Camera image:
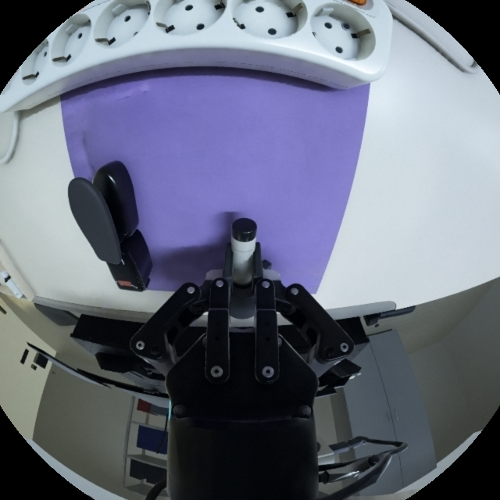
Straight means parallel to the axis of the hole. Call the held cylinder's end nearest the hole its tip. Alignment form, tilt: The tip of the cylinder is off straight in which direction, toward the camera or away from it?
The tip is off straight by 5° away from the camera.

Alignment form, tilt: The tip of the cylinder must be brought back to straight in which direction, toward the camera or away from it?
The tip must be brought back 5° toward the camera.

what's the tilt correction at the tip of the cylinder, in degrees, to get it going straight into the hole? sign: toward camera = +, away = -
+5°

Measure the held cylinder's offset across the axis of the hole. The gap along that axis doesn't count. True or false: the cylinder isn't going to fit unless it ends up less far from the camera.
True

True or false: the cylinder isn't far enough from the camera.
False
